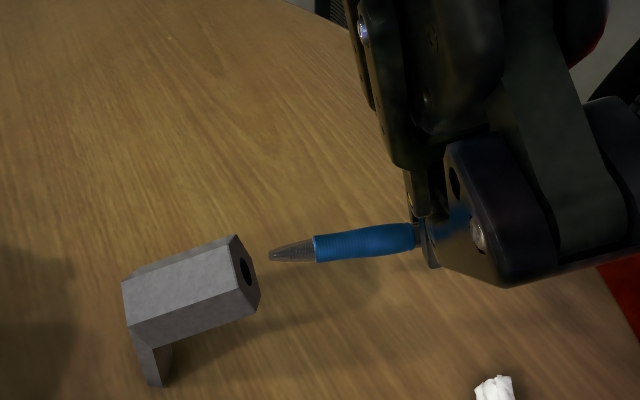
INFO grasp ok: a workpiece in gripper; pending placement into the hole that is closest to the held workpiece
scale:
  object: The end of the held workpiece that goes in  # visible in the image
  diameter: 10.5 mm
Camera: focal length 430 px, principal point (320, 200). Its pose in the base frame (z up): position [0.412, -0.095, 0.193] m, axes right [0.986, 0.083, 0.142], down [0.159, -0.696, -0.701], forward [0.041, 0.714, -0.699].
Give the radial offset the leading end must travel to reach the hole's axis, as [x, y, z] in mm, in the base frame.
[1.8, 0.9, -4.5]
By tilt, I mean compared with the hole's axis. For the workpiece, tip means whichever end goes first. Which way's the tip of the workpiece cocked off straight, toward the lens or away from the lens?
Toward
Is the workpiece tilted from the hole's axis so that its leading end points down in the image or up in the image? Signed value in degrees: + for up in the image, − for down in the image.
12
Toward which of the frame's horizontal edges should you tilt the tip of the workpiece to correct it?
Toward the bottom edge
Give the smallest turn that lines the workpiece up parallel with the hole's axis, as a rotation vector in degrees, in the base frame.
[3, -14, 4]
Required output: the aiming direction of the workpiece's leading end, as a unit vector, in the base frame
[-0.96, -0.24, -0.15]
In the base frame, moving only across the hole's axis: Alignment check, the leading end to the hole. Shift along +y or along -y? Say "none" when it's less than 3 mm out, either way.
none
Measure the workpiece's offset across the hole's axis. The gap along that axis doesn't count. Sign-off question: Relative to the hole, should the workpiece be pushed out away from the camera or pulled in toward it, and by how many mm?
Out away from the camera, 4.2 mm
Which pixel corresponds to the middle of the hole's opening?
(245, 271)
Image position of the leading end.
(268, 255)
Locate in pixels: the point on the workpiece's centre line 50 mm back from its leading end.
(401, 238)
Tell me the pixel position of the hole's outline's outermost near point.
(241, 273)
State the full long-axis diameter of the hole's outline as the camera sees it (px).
30 px
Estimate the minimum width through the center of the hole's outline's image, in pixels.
8 px
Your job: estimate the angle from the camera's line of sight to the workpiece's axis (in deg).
88°
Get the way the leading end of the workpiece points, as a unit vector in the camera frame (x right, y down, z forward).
[-0.99, 0.12, -0.10]
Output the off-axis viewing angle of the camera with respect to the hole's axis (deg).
75°
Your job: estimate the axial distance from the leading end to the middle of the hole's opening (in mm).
10.8 mm
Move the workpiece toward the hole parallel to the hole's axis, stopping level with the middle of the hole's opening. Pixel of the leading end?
(240, 265)
